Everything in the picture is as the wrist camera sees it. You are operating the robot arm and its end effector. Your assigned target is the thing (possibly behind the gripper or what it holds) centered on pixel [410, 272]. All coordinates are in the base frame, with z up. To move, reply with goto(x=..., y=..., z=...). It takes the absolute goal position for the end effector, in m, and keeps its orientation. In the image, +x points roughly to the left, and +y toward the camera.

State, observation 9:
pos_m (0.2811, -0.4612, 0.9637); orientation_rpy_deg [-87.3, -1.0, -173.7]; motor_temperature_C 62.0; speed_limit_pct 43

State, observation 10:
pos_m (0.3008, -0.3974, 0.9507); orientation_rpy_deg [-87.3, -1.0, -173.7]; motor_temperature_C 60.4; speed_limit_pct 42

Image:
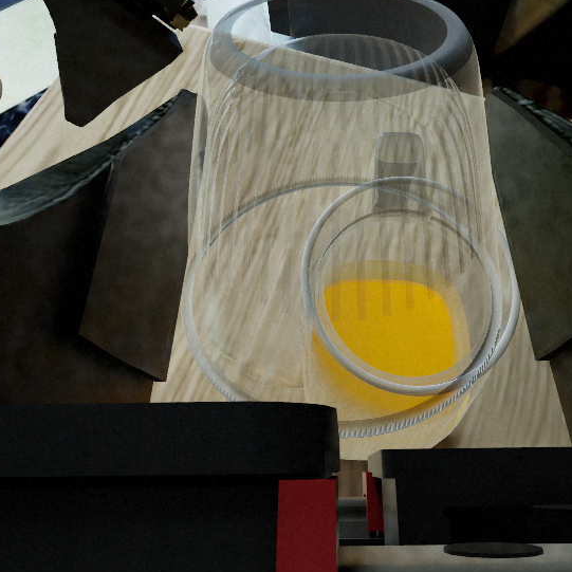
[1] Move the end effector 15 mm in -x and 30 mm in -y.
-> goto(x=0.2858, y=-0.4274, z=0.9507)

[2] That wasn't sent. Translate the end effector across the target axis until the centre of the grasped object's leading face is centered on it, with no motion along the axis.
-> goto(x=0.2777, y=-0.4132, z=0.9507)

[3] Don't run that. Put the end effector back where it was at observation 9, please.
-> goto(x=0.2811, y=-0.4612, z=0.9637)
